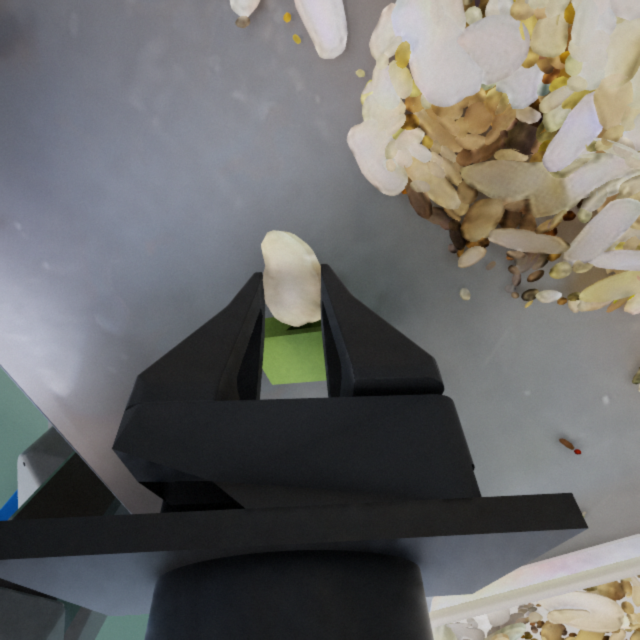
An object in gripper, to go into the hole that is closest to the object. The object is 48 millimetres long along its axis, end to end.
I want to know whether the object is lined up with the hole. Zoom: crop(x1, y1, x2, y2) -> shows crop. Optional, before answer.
crop(170, 180, 360, 370)
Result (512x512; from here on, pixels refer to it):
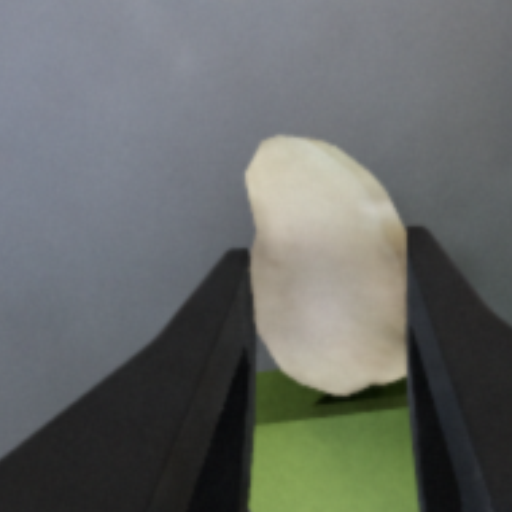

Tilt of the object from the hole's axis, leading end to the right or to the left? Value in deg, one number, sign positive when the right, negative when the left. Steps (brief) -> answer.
Leading end at (350, 392)
30 mm back along its center line: (321, 244)
If it were straight, that would be at (283, 244)
The difference has a component of 35.1 px to the right
At about 7.08 px/mm, that's 35.1 / 7.08 = 5.0 mm
Its back end leans asin(5.0 / 30) = 10° that way, so its leading end points to the left
=> -10

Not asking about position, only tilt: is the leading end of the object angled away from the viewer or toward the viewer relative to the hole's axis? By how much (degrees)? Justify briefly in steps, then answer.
If it were straight, the object would be seen about 50° from end-on
It's seen about 45° from end-on
Its back end leans 50 - 45 = 5° toward the viewer, so its leading end points away from the viewer
=> 5° away

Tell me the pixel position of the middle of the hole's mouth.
(389, 389)

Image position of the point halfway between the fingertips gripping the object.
(328, 271)

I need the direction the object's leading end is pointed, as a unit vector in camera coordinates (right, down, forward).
[0.10, 0.70, 0.70]

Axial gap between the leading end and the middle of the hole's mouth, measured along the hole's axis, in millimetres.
2.0 mm

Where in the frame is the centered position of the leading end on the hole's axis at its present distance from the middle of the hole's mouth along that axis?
(385, 381)

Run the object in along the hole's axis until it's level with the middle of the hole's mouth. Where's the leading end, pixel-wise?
(354, 400)
